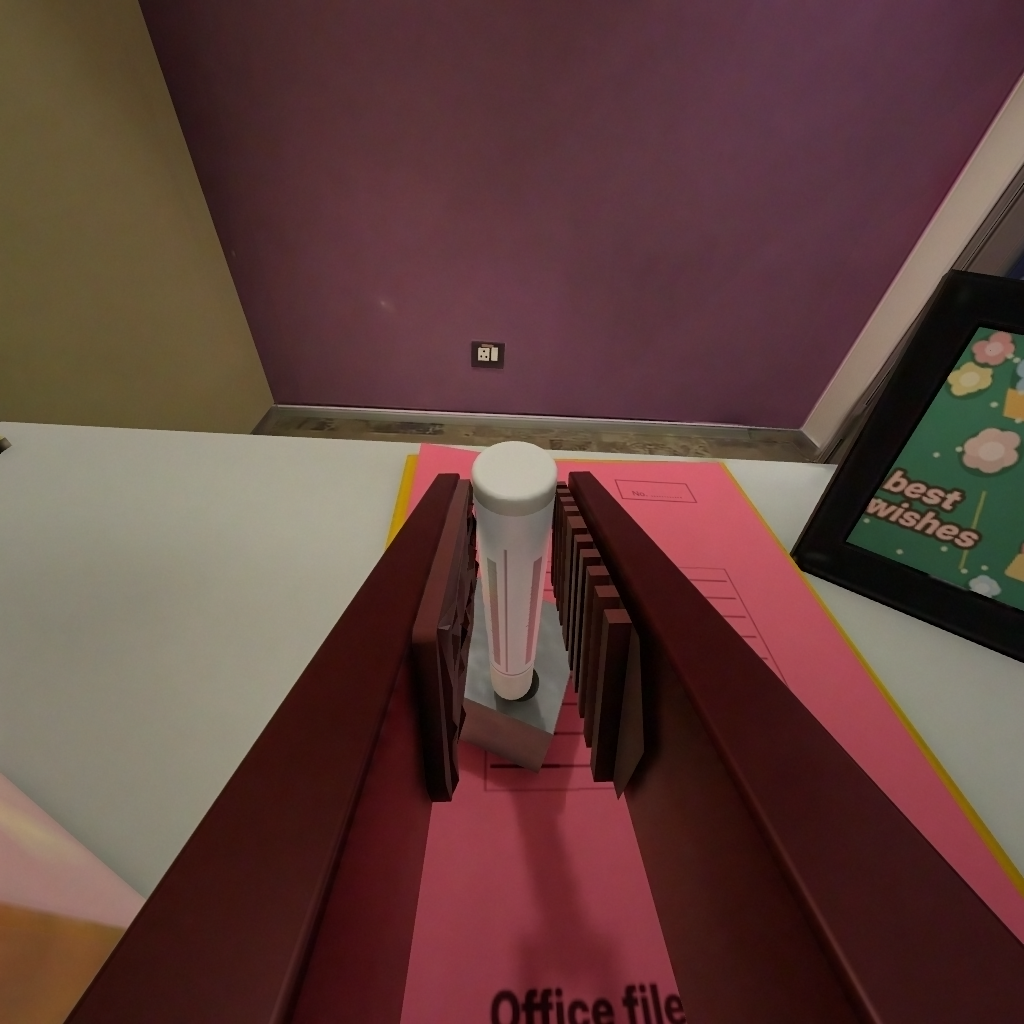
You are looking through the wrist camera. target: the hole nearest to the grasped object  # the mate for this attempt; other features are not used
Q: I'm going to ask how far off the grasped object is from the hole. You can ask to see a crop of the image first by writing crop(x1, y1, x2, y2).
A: crop(400, 550, 570, 720)
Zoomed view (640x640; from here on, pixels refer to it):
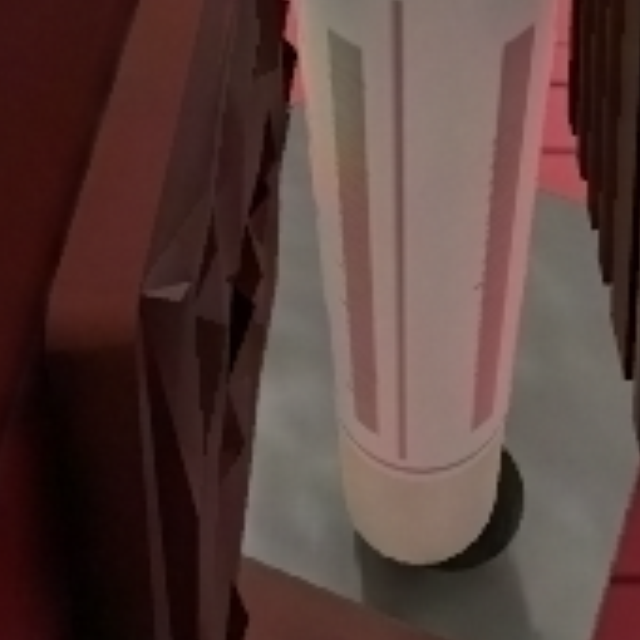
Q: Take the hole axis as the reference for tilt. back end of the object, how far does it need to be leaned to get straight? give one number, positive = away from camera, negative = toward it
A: +8°
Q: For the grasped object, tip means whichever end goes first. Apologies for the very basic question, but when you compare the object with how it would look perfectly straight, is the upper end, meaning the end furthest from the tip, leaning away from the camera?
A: No
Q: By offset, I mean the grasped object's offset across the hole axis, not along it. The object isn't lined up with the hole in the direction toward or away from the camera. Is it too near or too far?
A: Too near
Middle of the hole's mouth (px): (446, 492)
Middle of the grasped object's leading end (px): (420, 486)
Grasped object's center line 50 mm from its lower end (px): (423, 253)
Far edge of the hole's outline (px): (459, 420)
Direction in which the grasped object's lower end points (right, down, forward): [-0.01, 0.64, 0.77]
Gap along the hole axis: 4.5 mm
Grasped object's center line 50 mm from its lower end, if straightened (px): (473, 175)
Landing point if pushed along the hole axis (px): (416, 508)
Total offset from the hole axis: 3.5 mm
